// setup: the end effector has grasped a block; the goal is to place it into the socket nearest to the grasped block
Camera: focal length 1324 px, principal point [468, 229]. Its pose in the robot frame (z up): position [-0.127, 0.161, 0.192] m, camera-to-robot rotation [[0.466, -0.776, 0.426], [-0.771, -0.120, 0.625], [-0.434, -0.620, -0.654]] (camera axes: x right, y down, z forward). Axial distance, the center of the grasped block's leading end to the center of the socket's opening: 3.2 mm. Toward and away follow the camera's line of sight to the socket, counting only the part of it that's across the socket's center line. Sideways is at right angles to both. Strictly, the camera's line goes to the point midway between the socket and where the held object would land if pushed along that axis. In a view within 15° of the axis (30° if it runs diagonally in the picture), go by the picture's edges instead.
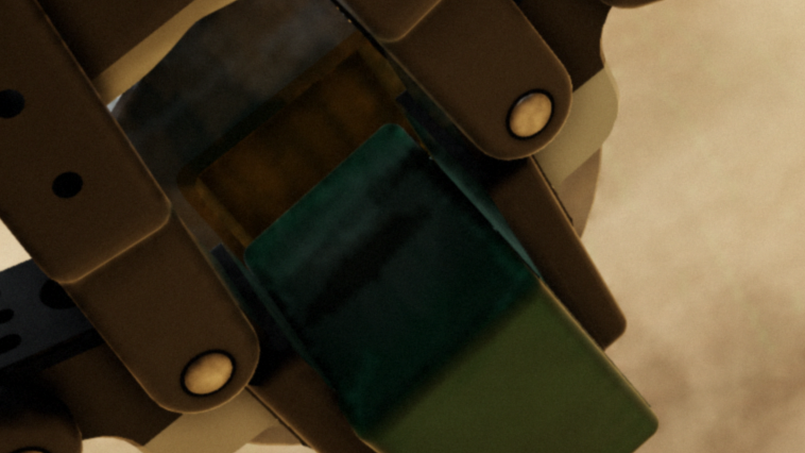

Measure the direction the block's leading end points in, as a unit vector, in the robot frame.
[0.49, 0.87, 0.10]
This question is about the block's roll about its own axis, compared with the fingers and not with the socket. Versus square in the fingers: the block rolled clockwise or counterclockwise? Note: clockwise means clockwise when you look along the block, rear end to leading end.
Counterclockwise
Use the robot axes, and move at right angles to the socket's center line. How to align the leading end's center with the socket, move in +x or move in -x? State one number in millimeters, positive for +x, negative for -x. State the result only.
0.7
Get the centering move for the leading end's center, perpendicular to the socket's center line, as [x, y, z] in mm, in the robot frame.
[0.7, -0.4, 6.1]
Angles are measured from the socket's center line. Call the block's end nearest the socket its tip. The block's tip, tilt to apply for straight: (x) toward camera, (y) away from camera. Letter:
y
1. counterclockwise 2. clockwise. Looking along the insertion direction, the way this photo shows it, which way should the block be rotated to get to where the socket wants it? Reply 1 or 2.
2
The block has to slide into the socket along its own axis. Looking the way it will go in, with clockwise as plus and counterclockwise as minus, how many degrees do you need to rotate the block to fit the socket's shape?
+5°
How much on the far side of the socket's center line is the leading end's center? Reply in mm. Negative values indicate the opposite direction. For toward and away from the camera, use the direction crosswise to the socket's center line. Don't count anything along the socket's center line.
6.0
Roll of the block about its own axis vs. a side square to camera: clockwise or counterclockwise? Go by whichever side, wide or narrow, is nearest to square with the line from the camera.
Counterclockwise
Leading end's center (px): [390, 259]
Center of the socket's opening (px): [363, 216]
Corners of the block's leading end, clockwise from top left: [233, 250], [388, 112], [523, 267], [391, 385]
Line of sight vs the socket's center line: 38 deg
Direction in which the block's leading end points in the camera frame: [-0.48, -0.54, 0.69]
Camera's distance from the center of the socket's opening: 17.7 cm
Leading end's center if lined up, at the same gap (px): [373, 227]
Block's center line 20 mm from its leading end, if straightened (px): [457, 340]
